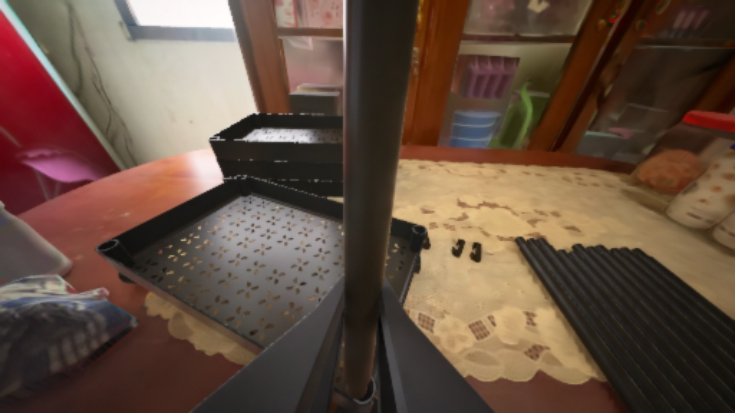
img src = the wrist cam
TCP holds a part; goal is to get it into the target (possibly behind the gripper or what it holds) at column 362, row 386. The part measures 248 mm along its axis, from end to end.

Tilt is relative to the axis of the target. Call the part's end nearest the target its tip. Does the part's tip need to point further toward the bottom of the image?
No

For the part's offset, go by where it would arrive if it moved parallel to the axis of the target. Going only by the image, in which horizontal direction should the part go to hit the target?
Rightward

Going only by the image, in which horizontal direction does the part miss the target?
Leftward
